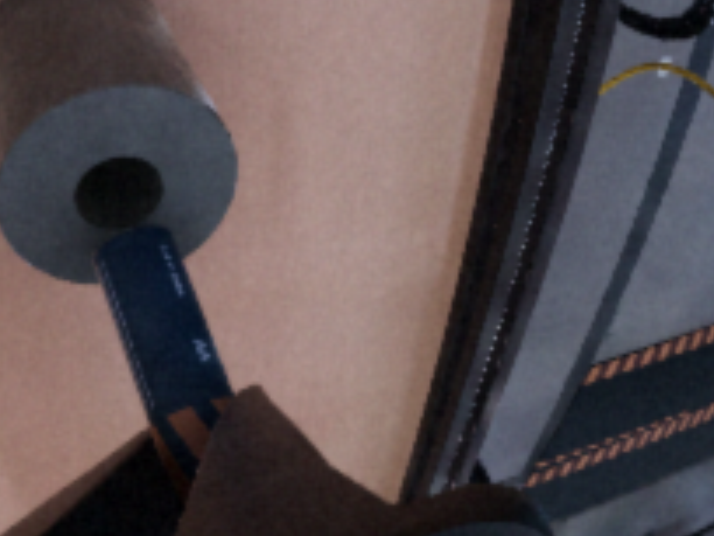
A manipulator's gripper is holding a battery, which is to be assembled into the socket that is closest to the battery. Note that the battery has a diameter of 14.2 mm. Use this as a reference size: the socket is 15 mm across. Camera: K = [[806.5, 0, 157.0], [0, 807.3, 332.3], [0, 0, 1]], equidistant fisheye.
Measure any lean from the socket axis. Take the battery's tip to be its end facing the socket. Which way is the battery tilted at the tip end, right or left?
Left
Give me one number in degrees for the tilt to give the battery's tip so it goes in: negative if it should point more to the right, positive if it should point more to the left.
-2°
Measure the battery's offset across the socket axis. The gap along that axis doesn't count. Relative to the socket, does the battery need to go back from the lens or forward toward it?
Forward toward the lens, 8.0 mm.
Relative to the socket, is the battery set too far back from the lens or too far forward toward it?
Too far back from the lens, 8.0 mm.
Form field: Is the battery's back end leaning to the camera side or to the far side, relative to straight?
The back end leans 25° to the far side.
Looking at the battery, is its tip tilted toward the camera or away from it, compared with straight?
toward
